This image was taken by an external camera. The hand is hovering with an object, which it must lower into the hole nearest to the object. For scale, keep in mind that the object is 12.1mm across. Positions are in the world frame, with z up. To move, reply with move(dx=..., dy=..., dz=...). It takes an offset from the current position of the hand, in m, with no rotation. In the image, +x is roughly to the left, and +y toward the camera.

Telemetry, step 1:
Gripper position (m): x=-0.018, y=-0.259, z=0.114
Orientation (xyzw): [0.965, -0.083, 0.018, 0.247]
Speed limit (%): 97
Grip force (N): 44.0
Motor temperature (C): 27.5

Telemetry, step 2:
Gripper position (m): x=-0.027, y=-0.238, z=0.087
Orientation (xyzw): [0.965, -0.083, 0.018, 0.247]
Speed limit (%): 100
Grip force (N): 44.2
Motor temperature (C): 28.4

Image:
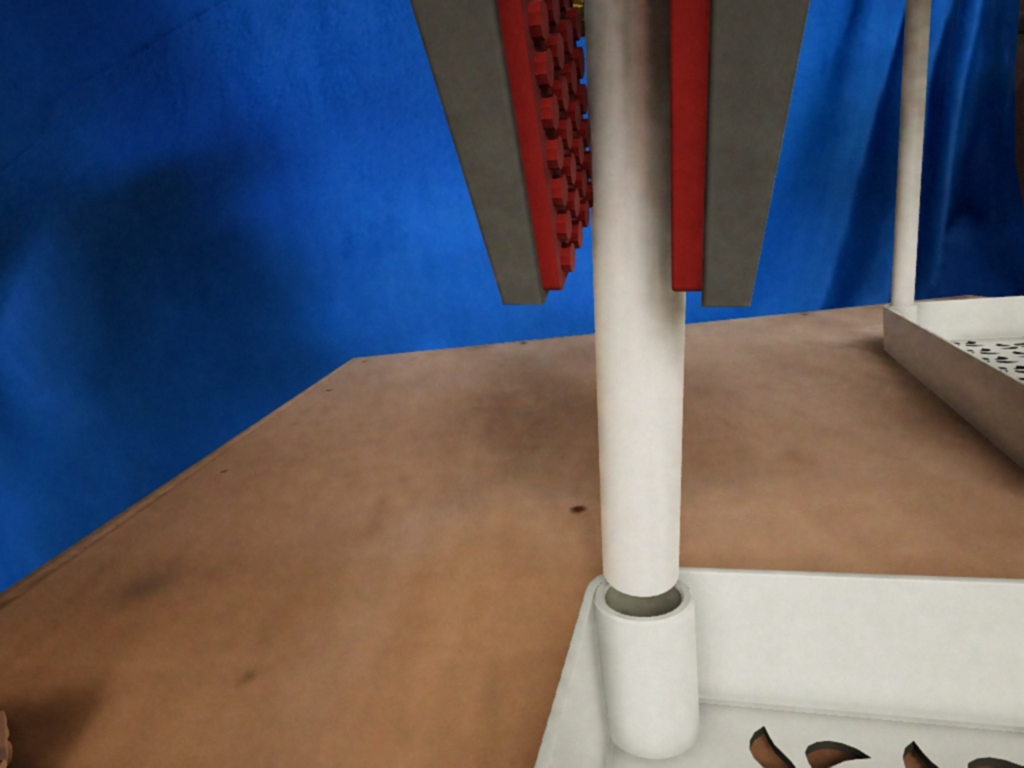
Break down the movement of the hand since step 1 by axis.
x=-0.009, y=0.021, z=-0.027
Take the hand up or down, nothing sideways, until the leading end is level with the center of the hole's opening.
move(dx=0.000, dy=0.000, dz=-0.004)
